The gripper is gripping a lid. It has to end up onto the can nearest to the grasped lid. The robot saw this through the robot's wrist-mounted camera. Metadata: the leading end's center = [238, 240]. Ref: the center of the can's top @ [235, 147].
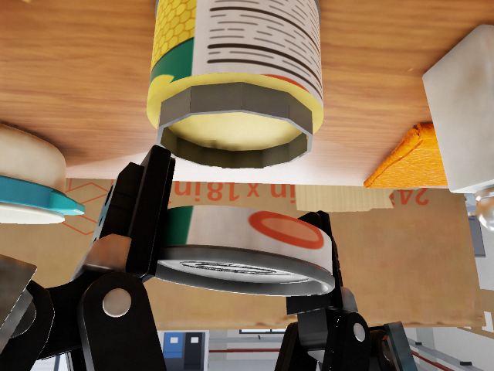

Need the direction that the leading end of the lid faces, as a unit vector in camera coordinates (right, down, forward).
[0.10, -0.89, 0.44]
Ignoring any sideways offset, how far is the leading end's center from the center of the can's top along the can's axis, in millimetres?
32.8 mm
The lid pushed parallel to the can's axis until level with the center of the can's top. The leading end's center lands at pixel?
[240, 151]
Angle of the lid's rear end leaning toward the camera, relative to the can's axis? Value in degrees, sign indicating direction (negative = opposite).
12
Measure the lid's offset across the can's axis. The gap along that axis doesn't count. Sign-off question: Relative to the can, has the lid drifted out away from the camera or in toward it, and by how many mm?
Out away from the camera, 4.6 mm
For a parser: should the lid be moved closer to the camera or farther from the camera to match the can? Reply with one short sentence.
It should be moved closer to the camera.
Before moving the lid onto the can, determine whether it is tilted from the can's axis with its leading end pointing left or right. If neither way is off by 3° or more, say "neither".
right
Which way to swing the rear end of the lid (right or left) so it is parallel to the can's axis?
right
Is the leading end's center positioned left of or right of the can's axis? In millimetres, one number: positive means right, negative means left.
2.0
